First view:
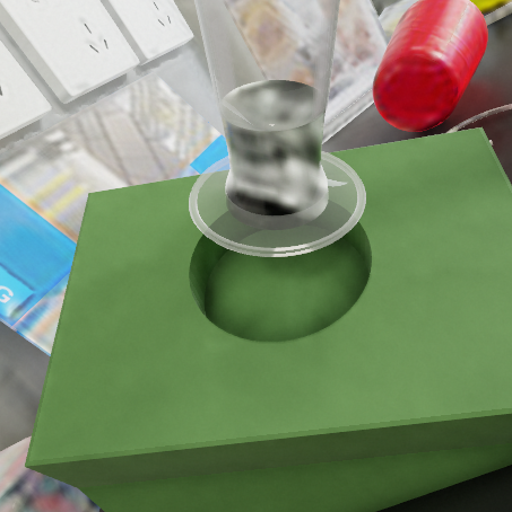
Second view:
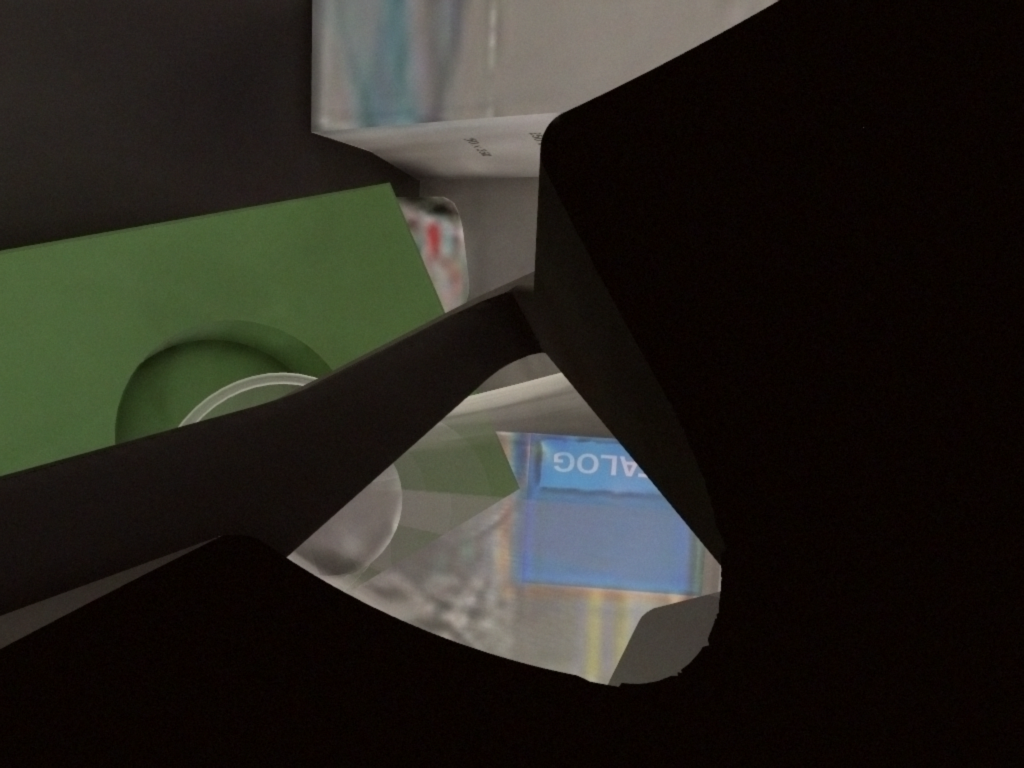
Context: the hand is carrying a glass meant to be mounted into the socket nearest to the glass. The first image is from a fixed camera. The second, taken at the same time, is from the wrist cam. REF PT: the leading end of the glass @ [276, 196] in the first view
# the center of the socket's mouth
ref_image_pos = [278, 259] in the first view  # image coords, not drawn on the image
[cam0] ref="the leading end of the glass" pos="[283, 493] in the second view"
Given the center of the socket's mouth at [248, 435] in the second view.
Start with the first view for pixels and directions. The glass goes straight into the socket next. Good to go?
No. Tilt the glass's rear end 8° left and 7° towards the camera, pivoting on its leading end. Move the glass 4 mm left and 13 mm towards the camera. Then push it straight in.
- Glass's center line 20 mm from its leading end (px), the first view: [273, 130]
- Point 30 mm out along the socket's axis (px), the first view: [257, 178]
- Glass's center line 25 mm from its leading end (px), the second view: [332, 502]
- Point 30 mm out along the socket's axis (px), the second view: [308, 404]
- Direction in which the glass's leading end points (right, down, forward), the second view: [-0.58, 0.06, 0.81]
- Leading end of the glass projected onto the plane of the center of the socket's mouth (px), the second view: [265, 499]
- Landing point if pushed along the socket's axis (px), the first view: [282, 220]
